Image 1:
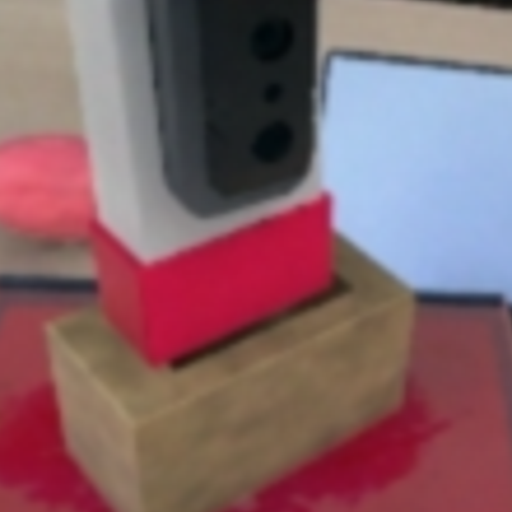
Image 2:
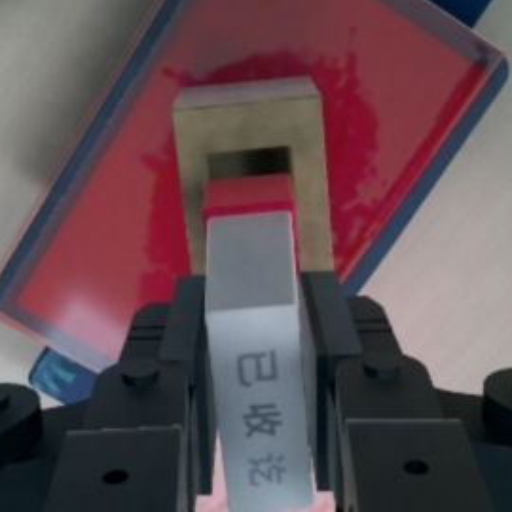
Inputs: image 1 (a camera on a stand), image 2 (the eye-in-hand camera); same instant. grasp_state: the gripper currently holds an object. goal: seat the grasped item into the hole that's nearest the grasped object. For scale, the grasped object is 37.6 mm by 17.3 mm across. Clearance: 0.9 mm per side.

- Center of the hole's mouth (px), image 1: [242, 300]
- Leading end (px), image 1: [222, 301]
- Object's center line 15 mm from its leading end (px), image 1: [217, 236]
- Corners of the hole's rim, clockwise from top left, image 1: [118, 313], [298, 242], [356, 289], [174, 372]
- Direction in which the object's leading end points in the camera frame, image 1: [-0.12, 0.80, 0.59]
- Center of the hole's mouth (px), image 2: [254, 239]
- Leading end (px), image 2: [255, 260]
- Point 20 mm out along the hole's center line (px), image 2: [256, 270]
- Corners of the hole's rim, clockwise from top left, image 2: [199, 154], [291, 145], [305, 319], [220, 327]
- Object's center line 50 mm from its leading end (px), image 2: [260, 368]
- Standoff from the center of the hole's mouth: 2 mm
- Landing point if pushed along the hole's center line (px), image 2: [255, 257]
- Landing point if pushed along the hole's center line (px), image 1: [223, 308]

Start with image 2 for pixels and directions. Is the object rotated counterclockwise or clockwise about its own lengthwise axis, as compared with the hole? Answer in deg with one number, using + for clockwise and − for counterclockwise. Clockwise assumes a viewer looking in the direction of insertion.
0.2

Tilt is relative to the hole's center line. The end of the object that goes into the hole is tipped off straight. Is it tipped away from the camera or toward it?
toward

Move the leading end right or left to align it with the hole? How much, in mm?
0 mm

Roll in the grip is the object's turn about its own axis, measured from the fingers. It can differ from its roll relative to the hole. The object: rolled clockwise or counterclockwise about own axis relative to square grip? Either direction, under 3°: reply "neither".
Counterclockwise

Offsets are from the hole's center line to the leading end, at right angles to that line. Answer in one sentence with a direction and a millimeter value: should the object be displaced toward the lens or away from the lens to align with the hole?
It should be displaced 4 mm toward the lens.
